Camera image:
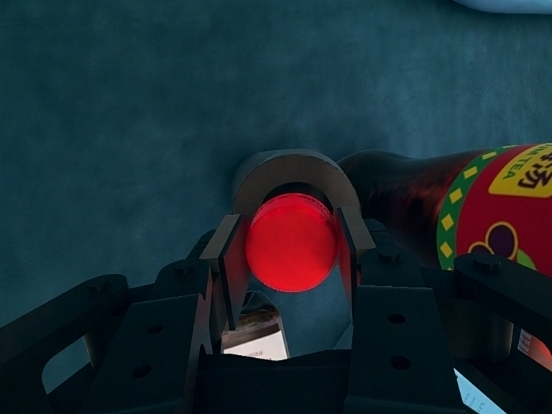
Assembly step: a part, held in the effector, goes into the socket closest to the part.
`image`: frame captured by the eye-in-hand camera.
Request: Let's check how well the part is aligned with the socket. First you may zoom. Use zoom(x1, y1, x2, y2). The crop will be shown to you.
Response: zoom(250, 140, 420, 310)
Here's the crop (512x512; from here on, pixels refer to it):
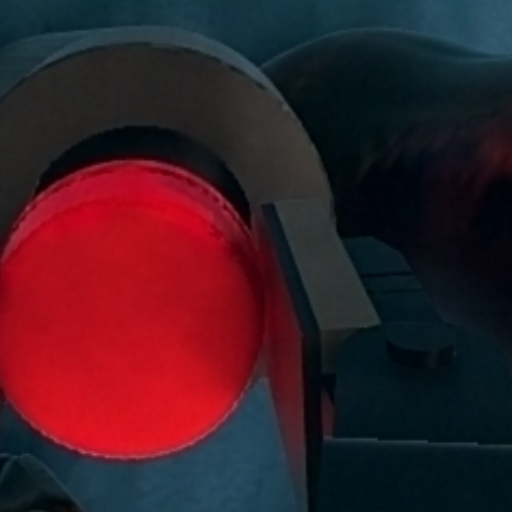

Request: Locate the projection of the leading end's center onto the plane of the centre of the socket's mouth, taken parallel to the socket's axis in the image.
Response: (136, 241)

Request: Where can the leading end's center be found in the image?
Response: (129, 286)

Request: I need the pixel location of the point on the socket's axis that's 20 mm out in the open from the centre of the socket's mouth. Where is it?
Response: (130, 281)

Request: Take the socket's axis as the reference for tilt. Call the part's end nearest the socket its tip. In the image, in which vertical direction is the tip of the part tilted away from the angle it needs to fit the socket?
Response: Up

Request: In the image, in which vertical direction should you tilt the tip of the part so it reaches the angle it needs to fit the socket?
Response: Down

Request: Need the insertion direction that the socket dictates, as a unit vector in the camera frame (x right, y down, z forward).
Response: [0.09, -0.22, 0.97]

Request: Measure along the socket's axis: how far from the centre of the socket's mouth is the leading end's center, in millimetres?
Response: Can't tell exactly when looking along the axis: roughly 17 to 34 mm. A look from the side would help.

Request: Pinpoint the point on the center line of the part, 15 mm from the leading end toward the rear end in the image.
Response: (127, 332)

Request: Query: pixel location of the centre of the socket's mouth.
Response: (137, 239)
